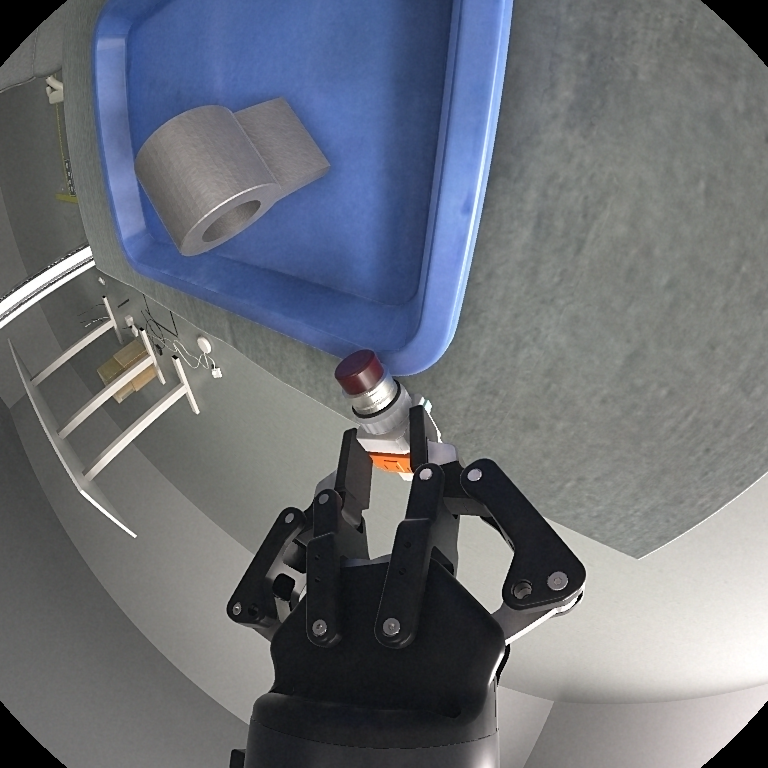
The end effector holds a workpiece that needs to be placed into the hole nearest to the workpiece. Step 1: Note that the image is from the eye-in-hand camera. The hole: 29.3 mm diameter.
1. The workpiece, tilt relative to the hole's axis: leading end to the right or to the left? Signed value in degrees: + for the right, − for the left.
0
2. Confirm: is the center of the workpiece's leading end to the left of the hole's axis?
No
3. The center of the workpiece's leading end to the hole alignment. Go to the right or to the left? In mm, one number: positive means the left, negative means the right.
10.7
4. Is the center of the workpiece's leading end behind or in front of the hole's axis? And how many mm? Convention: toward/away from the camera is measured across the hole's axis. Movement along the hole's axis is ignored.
1.9 mm behind
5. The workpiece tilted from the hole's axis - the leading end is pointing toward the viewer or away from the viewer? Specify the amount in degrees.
11 deg toward
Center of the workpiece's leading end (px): [352, 362]
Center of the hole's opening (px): [231, 221]
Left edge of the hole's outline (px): [203, 241]
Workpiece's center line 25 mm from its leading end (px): [378, 401]
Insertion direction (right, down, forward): [-0.51, -0.79, -0.34]
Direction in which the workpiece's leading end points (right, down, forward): [-0.46, -0.73, -0.51]
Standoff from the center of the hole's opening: 81.9 mm
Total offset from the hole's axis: 10.8 mm
